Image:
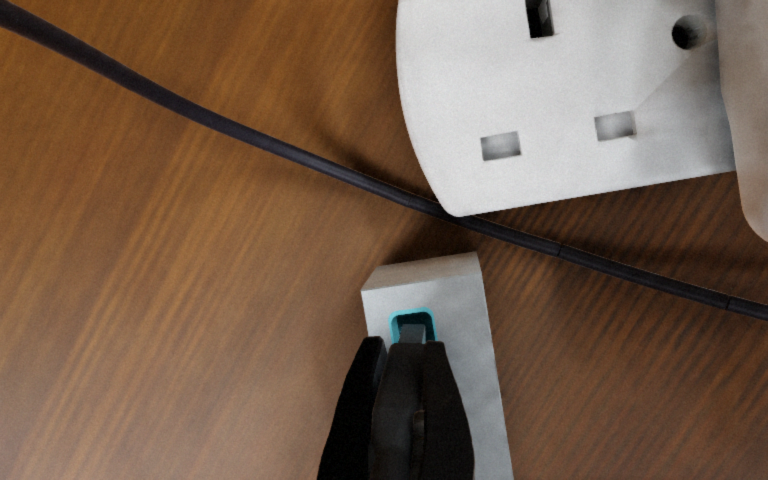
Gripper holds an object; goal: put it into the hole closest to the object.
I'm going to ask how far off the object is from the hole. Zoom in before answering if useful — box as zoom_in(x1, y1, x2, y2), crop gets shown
zoom_in(270, 190, 560, 480)
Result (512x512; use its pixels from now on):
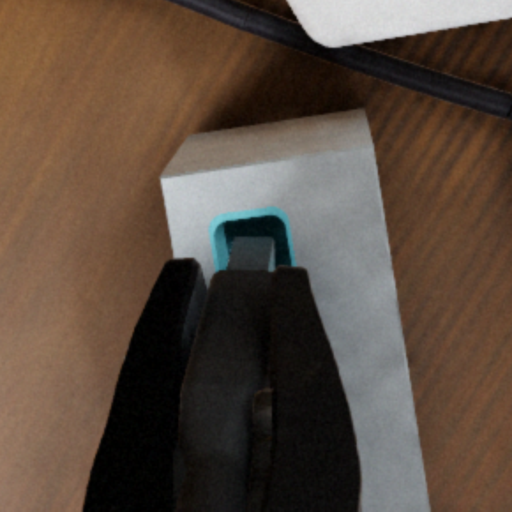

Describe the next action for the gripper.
Swing the object's back end 10 deg closer to the camera, pivoting on its leading end. Roll it 9 deg counterclockwise, as seen from its back end. Then guide it straight in.

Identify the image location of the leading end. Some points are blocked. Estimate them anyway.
(255, 287)

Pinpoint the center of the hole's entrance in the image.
(258, 282)

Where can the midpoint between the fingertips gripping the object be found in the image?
(239, 290)

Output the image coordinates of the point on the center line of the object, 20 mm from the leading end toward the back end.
(238, 376)

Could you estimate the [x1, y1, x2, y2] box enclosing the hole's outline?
[211, 212, 304, 351]

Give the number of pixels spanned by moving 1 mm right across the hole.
8.9

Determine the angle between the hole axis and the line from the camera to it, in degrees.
15

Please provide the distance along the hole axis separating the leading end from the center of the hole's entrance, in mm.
2.3
